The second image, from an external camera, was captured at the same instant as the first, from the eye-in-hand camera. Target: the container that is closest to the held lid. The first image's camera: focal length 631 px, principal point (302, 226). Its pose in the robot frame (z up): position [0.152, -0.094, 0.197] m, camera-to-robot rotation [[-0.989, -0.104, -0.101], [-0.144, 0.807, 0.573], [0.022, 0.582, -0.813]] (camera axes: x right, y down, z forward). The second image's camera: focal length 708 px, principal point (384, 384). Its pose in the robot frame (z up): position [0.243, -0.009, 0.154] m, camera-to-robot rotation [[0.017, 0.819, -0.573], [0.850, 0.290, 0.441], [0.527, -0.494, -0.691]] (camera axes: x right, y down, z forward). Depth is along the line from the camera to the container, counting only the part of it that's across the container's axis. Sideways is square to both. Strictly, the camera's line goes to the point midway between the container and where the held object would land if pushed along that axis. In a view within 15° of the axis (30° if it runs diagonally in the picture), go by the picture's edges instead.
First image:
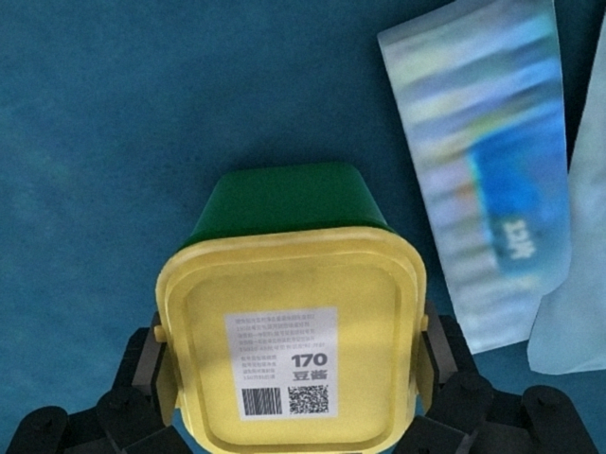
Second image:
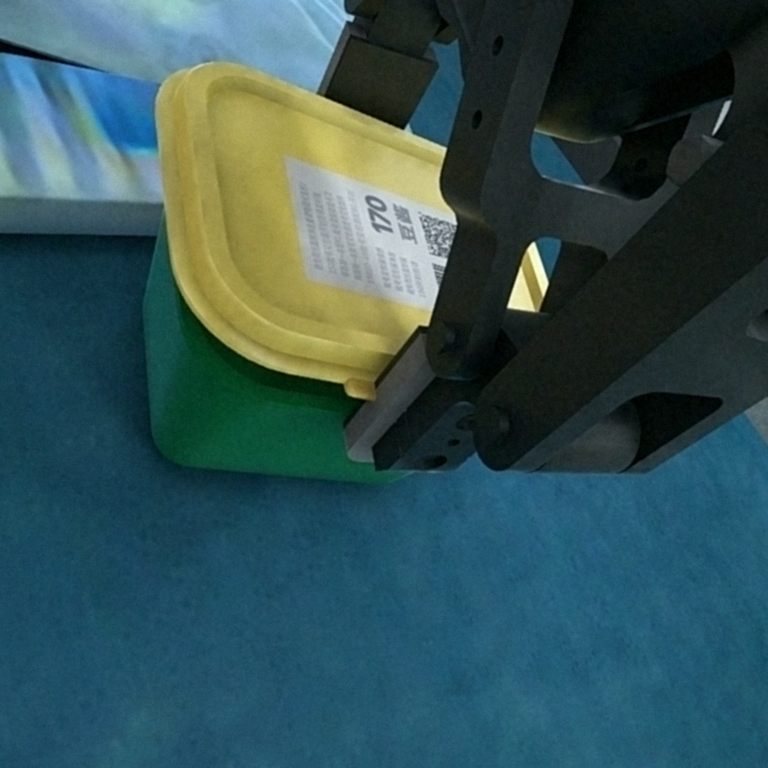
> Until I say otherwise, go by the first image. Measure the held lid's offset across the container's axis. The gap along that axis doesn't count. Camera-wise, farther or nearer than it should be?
Nearer

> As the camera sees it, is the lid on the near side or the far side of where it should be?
the near side

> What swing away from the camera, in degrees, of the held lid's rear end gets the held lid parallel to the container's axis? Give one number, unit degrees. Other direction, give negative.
-1
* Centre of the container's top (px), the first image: (292, 340)
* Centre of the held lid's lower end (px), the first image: (293, 355)
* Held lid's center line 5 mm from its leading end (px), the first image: (293, 367)
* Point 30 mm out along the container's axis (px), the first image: (293, 416)
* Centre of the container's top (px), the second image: (373, 281)
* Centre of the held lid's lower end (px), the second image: (380, 246)
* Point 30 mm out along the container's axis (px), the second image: (450, 192)
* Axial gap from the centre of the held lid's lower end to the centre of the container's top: 10.6 mm
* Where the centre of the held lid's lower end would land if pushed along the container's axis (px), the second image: (355, 275)
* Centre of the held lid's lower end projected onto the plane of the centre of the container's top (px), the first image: (293, 330)

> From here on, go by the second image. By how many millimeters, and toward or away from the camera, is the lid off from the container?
2.4 mm toward the camera.

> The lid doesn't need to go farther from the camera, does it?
Yes, it does.
